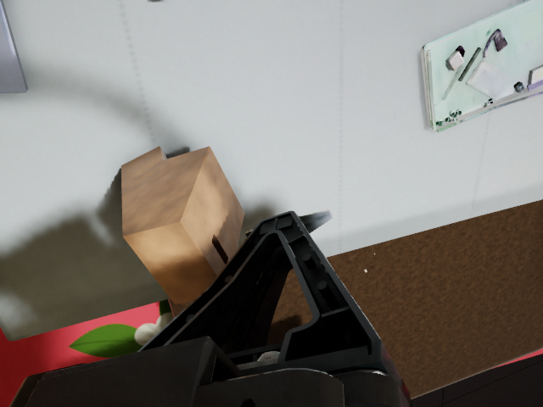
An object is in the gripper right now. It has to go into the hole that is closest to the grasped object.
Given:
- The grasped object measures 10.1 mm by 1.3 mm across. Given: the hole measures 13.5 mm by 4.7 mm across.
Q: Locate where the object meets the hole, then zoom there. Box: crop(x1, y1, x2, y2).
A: crop(200, 120, 390, 310)
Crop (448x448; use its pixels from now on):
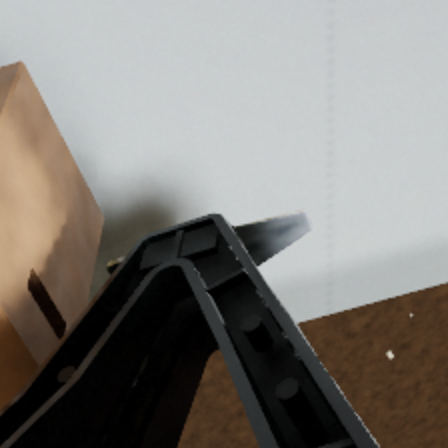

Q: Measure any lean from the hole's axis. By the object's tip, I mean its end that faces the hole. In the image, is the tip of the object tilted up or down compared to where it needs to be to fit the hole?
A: down

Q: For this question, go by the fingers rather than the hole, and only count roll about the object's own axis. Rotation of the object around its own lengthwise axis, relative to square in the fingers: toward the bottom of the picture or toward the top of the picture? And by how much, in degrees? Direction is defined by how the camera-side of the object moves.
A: down, 1°
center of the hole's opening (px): [47, 306]
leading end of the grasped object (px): [119, 286]
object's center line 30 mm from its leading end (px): [299, 225]
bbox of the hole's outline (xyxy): [26, 266, 66, 344]
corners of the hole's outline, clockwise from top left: [32, 266], [66, 324], [62, 344], [26, 286]
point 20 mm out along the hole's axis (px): [162, 280]
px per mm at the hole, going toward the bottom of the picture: 6.2
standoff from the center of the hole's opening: 13.4 mm
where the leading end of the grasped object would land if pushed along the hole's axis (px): [42, 303]
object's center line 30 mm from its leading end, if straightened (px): [305, 244]
